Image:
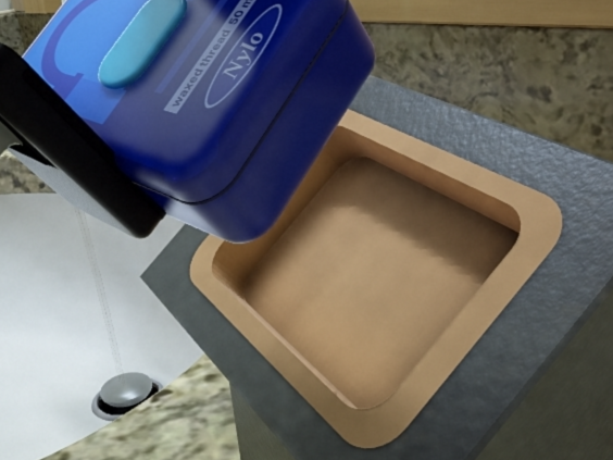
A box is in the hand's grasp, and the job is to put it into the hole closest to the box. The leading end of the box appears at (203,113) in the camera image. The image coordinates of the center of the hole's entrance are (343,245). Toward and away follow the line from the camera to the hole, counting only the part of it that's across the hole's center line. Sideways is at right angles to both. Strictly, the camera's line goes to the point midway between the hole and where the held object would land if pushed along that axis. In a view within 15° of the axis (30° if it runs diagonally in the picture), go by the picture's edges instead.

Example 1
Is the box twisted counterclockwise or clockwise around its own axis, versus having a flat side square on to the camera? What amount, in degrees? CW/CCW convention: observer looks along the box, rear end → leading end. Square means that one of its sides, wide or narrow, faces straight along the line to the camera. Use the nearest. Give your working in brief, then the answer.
Across its leading end, its midline runs from (140,205) to (262,28)
Square to the camera, that would run from (119,188) to (287,38)
So it's rolled about 22° counterclockwise
So: Counterclockwise, 22°

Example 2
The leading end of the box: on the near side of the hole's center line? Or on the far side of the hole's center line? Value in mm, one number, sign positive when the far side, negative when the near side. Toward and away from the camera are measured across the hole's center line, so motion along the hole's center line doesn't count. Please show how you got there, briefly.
Leading end at (203,113), hole at (343,245)
Gap along the axis ≈ 38.5 mm
Pushed straight in, it lands at (324,232)
Its miss has a component of 23.1 px to the far side
Scale that way ≈ 3.46 px/mm
Offset = 23.1 / 3.46 = 6.7 mm
So: 6.7

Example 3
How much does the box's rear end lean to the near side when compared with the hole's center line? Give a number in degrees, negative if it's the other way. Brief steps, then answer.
If it were straight, the box would be seen about 61° from end-on
It's seen about 52° from end-on
Its rear end leans 61 - 52 = 9° to the near side, so its leading end points to the far side
So: 9

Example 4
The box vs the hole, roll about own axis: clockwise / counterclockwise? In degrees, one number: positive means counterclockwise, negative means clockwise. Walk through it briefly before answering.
Across its leading end, its midline runs from (140,205) to (262,28)
Matched to the hole, that would run from (127,197) to (278,32)
So it's rolled about 13° counterclockwise
So: 13

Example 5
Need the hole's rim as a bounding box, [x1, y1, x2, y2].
[202, 119, 537, 425]

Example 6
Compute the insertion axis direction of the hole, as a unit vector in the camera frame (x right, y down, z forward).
[0.58, 0.54, 0.61]

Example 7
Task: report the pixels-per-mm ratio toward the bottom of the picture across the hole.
5.2

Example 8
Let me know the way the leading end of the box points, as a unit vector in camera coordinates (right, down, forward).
[0.47, 0.51, 0.72]

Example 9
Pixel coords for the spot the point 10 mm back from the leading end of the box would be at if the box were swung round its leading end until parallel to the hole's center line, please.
(164,75)
